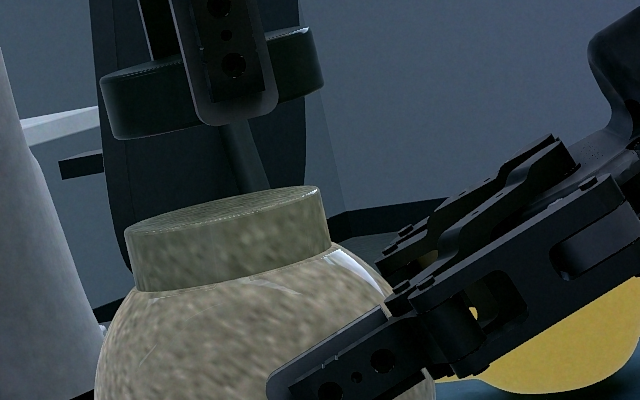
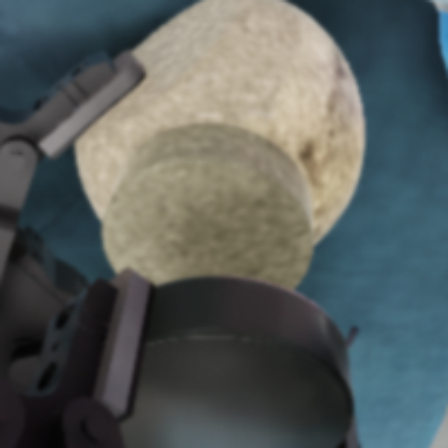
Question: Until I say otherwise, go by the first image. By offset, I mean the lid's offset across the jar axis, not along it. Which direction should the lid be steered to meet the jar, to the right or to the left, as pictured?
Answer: It should be steered to the left.

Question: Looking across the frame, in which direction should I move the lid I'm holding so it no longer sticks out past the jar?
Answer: To the left.

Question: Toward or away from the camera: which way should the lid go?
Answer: Toward the camera

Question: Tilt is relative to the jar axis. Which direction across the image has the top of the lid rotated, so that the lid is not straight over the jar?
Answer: Left

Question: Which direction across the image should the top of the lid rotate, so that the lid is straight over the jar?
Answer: Right
